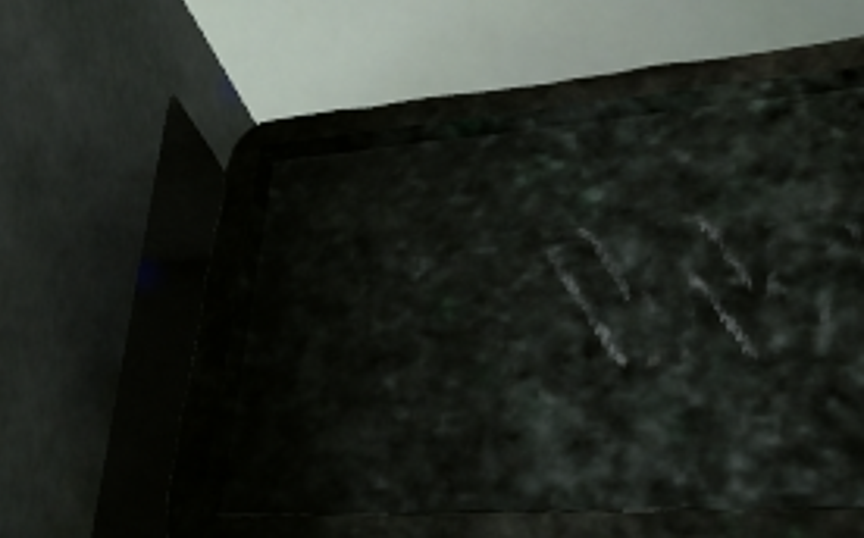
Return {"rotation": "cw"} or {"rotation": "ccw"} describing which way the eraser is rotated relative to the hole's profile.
{"rotation": "cw"}
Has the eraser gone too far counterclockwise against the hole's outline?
No
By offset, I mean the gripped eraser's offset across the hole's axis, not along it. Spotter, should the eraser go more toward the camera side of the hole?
Yes
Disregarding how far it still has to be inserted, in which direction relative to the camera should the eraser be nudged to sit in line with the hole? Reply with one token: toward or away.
toward
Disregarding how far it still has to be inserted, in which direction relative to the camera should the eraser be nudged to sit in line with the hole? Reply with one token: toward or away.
toward
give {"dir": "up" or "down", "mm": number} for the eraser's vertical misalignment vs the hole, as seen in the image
{"dir": "down", "mm": 2}
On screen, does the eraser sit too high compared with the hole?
No
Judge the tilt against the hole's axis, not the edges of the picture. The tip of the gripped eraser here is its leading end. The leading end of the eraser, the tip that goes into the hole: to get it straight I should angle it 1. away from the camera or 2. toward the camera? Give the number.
2
